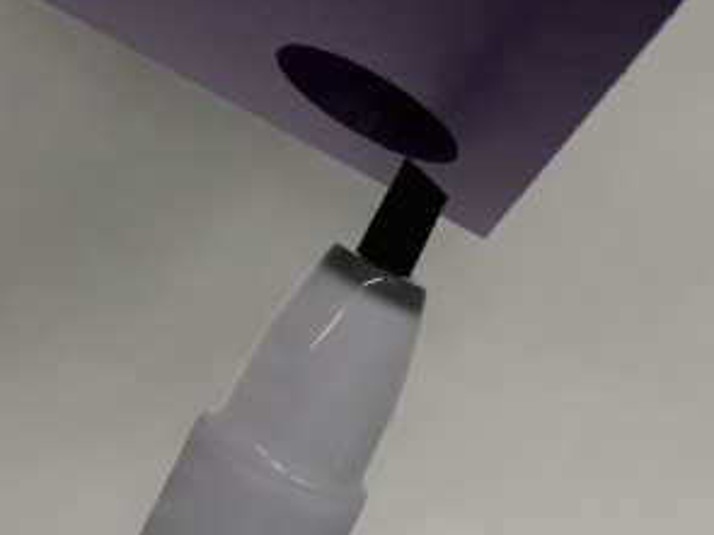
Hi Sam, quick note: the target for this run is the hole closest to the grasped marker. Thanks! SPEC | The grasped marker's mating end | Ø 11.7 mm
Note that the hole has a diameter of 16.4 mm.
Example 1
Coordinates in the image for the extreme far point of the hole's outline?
[358, 134]
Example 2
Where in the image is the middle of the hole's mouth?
[367, 107]
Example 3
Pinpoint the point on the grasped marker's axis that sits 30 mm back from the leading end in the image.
[270, 484]
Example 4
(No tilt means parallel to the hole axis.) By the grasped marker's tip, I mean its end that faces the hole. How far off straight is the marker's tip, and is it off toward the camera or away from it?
15.3°, toward the camera
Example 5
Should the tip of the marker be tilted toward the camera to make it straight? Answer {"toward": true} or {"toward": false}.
{"toward": false}
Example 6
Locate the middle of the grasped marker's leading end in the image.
[431, 169]
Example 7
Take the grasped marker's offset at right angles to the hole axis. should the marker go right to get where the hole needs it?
no
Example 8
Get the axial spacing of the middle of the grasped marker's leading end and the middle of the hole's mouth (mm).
2.1 mm
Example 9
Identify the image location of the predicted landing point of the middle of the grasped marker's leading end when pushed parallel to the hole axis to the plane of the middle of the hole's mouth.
[442, 146]
